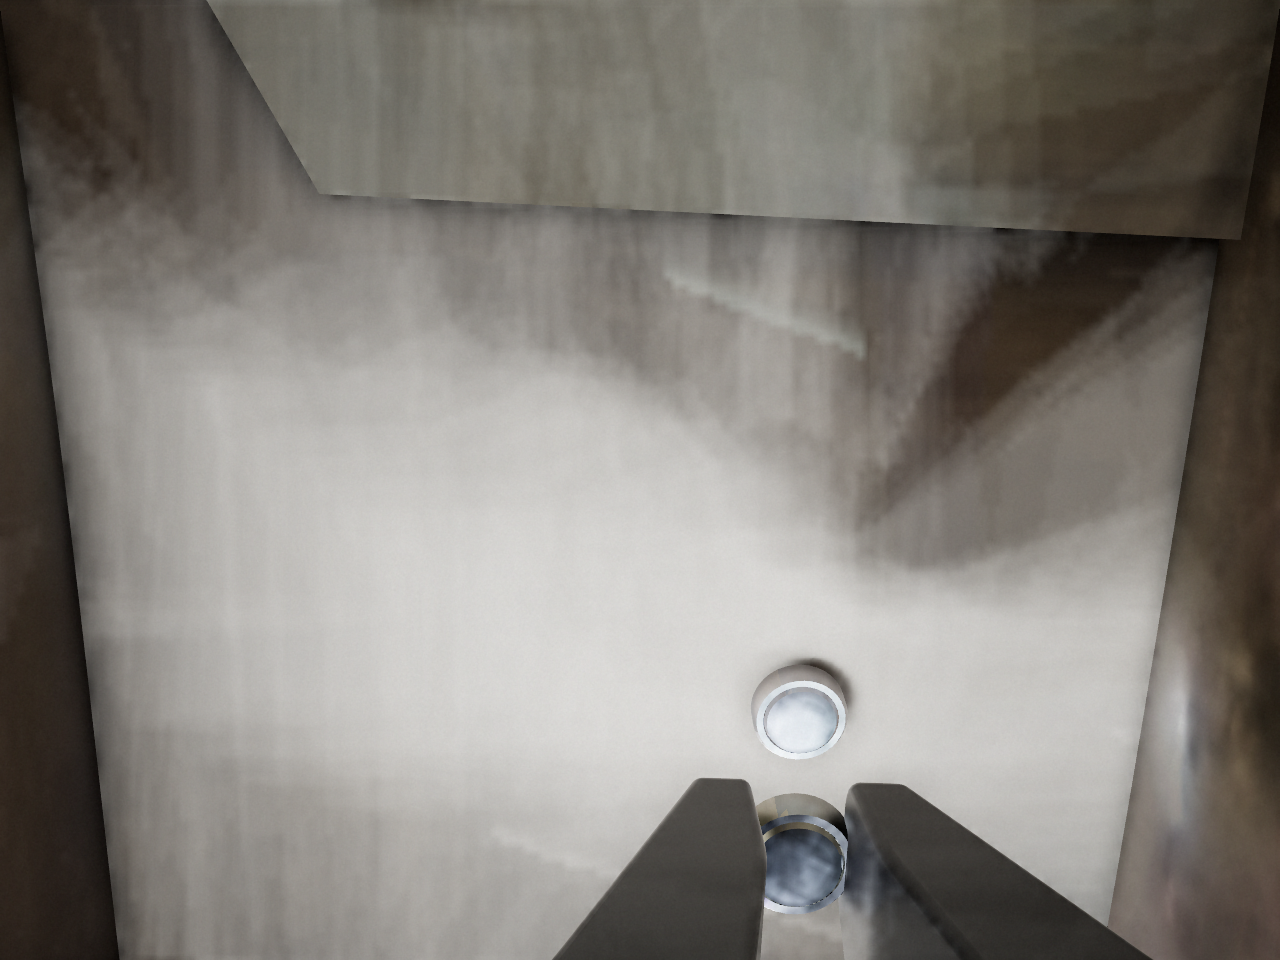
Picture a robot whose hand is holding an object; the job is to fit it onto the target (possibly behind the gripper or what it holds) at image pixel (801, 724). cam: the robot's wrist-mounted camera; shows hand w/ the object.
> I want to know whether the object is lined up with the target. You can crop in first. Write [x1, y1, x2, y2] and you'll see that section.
[550, 530, 960, 940]
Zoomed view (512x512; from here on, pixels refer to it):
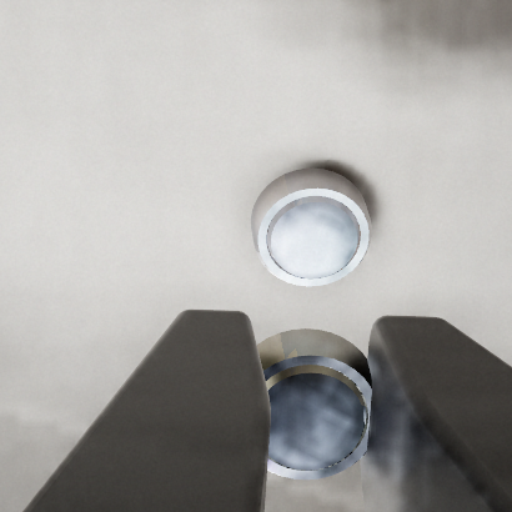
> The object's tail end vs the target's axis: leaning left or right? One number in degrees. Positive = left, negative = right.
0
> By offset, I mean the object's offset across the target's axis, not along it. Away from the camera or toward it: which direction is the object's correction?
Away from the camera.
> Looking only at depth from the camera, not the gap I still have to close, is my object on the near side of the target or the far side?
It's on the near side.
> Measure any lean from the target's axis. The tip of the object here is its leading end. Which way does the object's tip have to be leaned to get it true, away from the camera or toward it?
Toward
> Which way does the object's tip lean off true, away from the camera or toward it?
Away
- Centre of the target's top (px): x=314, y=242
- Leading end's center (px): x=303, y=391
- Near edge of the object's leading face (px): x=288, y=326
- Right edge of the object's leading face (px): x=375, y=376
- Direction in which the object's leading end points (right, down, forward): [0.00, -0.28, 0.96]
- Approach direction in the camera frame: [-0.02, -0.34, 0.94]
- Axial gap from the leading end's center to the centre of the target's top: 25 mm
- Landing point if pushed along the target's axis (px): x=263, y=195
